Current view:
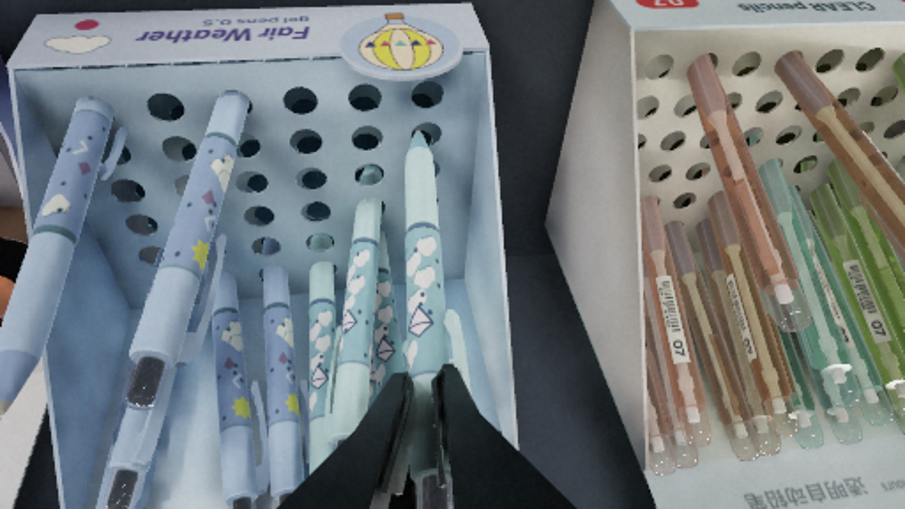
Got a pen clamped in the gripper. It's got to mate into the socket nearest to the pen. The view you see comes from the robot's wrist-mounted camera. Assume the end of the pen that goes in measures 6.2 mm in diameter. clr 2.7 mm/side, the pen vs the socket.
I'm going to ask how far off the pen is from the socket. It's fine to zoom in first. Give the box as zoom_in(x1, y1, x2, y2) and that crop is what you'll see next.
zoom_in(310, 30, 490, 210)
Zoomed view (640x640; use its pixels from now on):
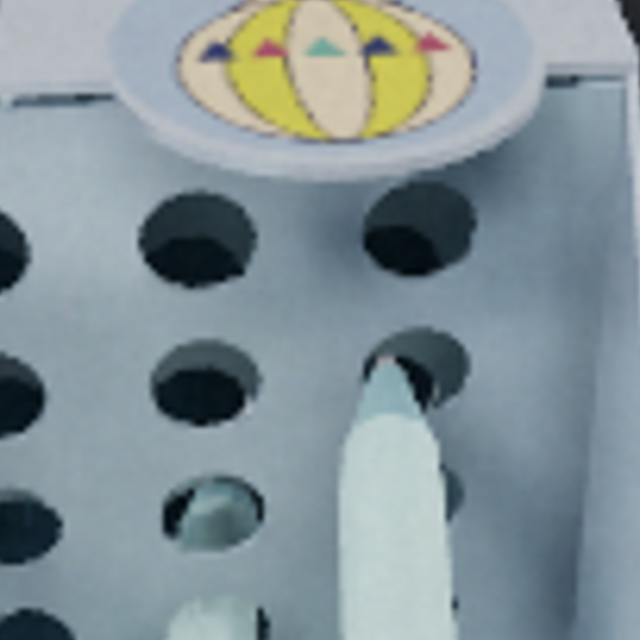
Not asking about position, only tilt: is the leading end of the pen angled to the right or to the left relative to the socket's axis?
Right
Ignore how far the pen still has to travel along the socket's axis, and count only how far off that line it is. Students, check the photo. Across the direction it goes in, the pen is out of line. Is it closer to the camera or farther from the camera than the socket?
Closer
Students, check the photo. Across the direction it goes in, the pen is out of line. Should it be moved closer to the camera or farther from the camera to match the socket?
Farther
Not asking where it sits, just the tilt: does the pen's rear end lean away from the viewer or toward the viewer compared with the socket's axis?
Away
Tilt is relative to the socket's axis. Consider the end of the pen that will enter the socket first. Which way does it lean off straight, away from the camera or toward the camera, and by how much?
Toward the camera, 2.0°
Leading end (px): (386, 364)
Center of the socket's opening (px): (416, 374)
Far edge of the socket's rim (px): (427, 417)
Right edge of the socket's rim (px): (470, 359)
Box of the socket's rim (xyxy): [361, 327, 470, 419]
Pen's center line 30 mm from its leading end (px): (395, 564)
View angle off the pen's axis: 38.6°
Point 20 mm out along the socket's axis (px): (448, 490)
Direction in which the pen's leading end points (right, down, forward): [-0.07, -0.76, 0.65]
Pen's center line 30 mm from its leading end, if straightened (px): (434, 547)
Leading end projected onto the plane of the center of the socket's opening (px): (382, 348)
